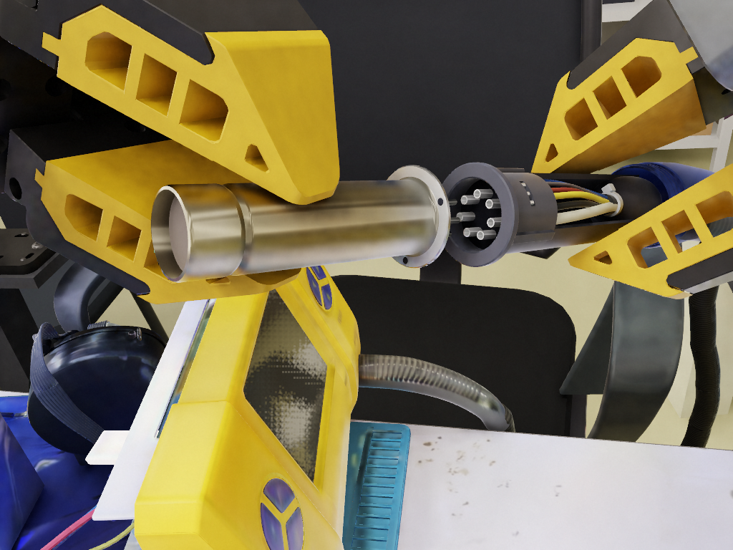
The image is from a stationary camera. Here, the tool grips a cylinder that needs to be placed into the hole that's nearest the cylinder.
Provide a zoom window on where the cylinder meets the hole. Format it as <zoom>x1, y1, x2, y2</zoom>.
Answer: <zoom>300, 80, 530, 310</zoom>
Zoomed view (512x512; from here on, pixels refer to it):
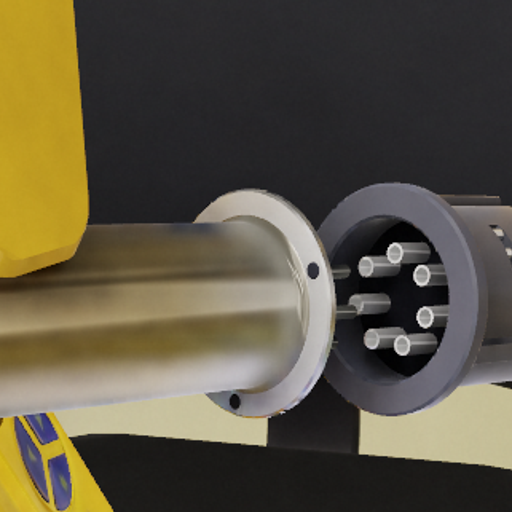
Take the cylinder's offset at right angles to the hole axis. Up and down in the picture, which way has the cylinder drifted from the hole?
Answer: Up
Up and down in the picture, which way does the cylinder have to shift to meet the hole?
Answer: Down
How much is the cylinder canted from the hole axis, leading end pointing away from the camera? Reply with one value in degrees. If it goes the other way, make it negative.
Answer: 1
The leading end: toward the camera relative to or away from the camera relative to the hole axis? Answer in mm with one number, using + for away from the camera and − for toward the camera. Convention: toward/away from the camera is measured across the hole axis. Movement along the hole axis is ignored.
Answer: 8.2
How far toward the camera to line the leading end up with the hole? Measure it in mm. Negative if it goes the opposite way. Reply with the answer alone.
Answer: 8.2
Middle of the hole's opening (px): (382, 300)
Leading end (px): (321, 299)
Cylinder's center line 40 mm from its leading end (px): (80, 316)
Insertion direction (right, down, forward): [0.78, -0.10, 0.62]
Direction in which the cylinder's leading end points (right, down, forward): [0.77, -0.11, 0.63]
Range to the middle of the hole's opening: 18.7 cm
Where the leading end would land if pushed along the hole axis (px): (336, 298)
